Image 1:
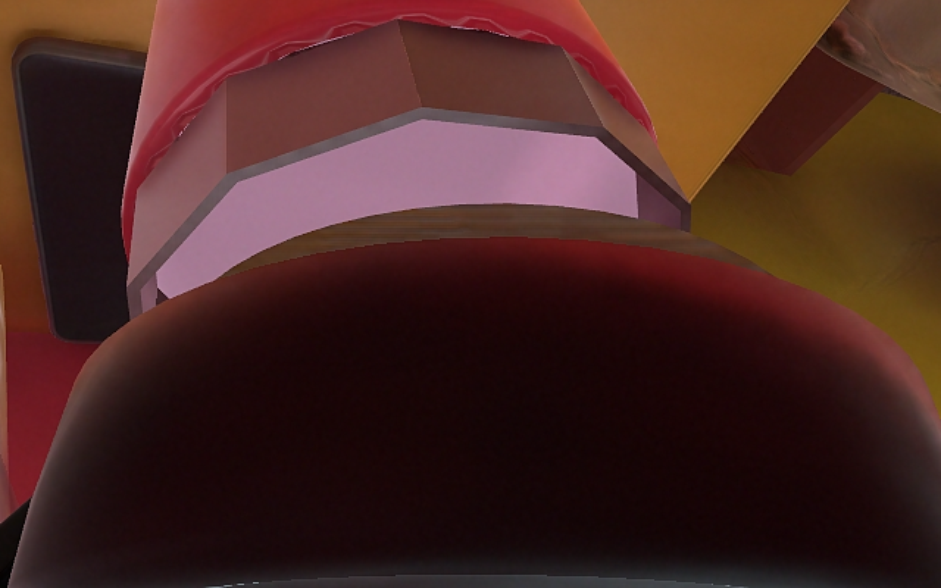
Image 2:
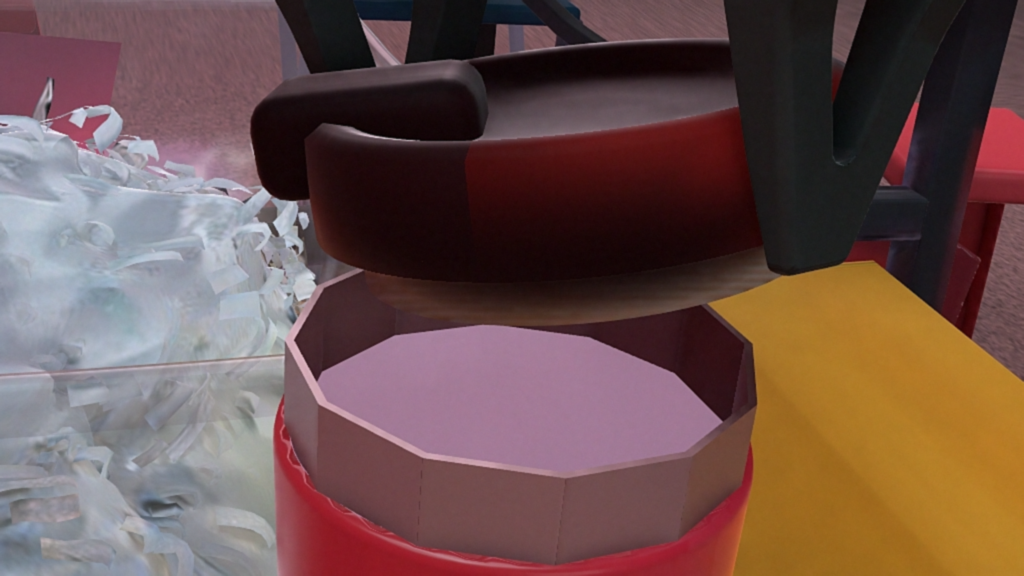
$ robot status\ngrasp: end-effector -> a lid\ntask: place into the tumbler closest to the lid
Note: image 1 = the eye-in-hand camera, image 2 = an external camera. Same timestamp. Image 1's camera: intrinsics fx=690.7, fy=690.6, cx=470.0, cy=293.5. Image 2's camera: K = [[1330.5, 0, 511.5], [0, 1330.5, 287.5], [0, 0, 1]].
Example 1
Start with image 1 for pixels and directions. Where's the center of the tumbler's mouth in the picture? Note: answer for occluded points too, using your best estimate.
[430, 336]

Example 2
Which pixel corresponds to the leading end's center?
[491, 409]

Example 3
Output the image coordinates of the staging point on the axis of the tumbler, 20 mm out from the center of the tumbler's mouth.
[460, 467]

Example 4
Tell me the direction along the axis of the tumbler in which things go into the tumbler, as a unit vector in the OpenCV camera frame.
[-0.22, -0.77, 0.60]

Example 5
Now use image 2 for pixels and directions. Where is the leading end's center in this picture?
[591, 248]

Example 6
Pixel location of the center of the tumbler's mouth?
[525, 343]

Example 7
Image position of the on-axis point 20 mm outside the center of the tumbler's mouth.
[536, 232]

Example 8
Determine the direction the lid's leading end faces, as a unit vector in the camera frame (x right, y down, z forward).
[0.12, 0.94, 0.31]

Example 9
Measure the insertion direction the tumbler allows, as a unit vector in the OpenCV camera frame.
[-0.09, 0.89, 0.45]

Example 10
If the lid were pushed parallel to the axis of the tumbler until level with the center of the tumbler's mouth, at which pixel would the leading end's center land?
[579, 342]

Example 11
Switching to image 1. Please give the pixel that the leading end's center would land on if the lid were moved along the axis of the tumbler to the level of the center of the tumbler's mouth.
[460, 296]

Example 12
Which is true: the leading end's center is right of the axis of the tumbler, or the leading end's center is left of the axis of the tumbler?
Right

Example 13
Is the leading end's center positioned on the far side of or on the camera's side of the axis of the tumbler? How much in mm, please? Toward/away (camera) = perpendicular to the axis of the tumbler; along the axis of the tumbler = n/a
7.4 mm to the camera's side

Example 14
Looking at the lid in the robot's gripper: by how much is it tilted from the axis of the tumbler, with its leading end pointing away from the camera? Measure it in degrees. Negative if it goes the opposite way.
-2.2

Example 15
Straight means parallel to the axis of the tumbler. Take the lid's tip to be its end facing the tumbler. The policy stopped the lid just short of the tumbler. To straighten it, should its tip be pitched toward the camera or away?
Its tip should be pitched away from the camera.

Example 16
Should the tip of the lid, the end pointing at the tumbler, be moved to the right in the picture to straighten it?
No

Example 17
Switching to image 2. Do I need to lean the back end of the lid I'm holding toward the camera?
Yes.
